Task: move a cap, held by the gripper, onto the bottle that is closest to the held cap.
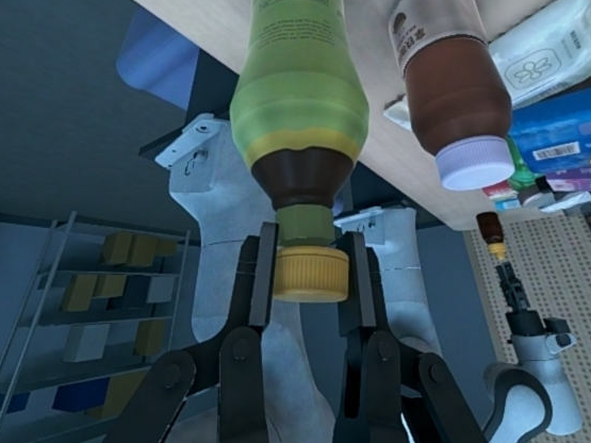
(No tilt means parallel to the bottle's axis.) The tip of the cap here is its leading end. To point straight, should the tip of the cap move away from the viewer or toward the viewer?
toward
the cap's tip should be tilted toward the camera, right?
yes
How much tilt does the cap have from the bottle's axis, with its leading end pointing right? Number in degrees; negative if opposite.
5
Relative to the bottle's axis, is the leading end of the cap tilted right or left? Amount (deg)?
5° right
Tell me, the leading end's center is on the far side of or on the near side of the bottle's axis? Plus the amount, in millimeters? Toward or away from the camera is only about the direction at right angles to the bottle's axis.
Unclear from this view: somewhere between 2 mm to the near side and 9 mm to the far side. I'd look again from closer, or from another side.
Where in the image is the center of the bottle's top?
[304, 243]
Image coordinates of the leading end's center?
[310, 255]
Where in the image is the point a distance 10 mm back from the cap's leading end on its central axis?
[309, 281]
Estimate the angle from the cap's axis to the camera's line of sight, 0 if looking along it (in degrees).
77
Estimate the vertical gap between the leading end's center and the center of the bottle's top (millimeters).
5
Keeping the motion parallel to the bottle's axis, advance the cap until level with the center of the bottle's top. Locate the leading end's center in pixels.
[310, 242]
